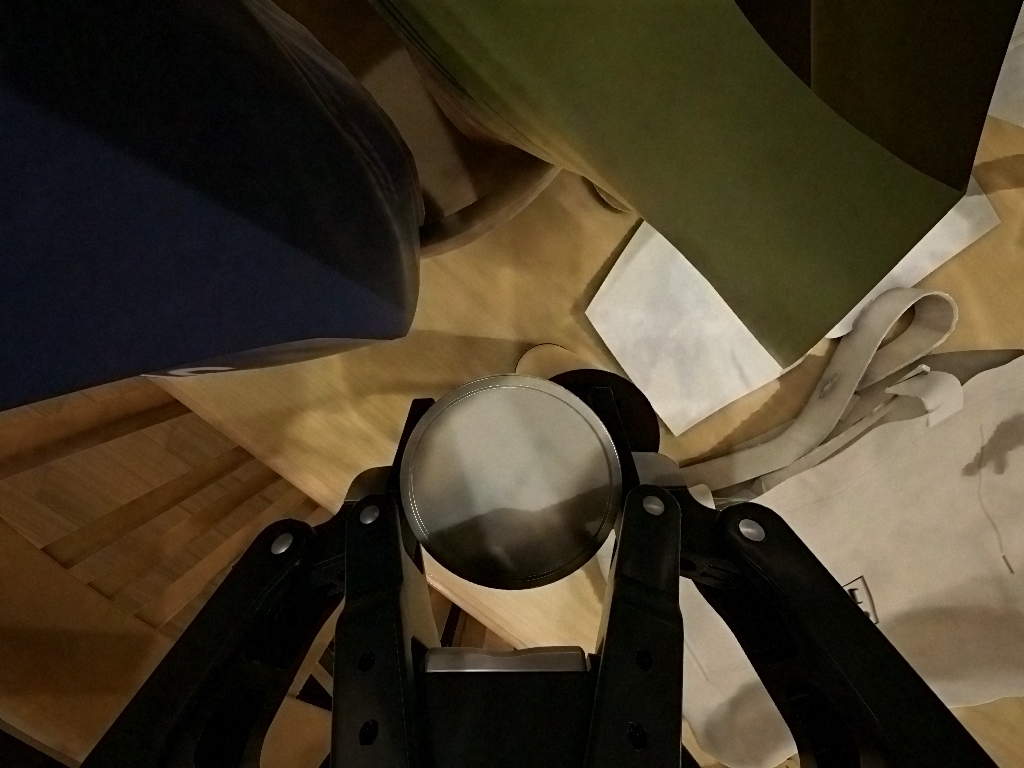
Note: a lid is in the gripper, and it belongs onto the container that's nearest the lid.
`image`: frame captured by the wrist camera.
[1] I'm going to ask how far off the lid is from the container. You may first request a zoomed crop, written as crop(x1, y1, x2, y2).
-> crop(240, 180, 740, 680)
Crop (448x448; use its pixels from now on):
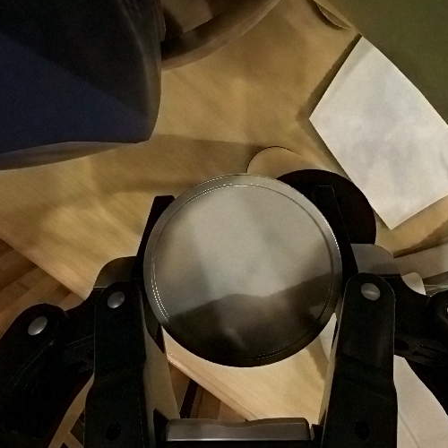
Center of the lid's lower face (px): (242, 265)
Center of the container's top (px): (309, 235)
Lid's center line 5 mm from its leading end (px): (241, 271)
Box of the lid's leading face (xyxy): [151, 173, 335, 351]
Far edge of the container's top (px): (323, 295)
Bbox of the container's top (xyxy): [242, 168, 377, 296]
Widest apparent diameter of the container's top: 135 px
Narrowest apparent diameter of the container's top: 126 px
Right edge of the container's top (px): (375, 218)
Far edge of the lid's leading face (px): (266, 349)
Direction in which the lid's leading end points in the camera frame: [0.04, -0.10, 0.99]
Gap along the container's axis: 31 mm
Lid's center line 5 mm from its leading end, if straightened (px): (242, 273)
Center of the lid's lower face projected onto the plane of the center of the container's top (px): (244, 231)
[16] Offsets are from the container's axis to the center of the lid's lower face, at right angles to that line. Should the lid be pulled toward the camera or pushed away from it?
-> pushed
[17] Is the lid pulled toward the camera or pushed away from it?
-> pulled
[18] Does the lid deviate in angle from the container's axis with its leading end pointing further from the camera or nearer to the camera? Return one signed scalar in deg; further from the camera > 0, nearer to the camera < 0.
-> +4.4
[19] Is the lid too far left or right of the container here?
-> left
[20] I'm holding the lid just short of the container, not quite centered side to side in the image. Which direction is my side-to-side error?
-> Leftward.
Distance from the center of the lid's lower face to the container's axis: 26 mm
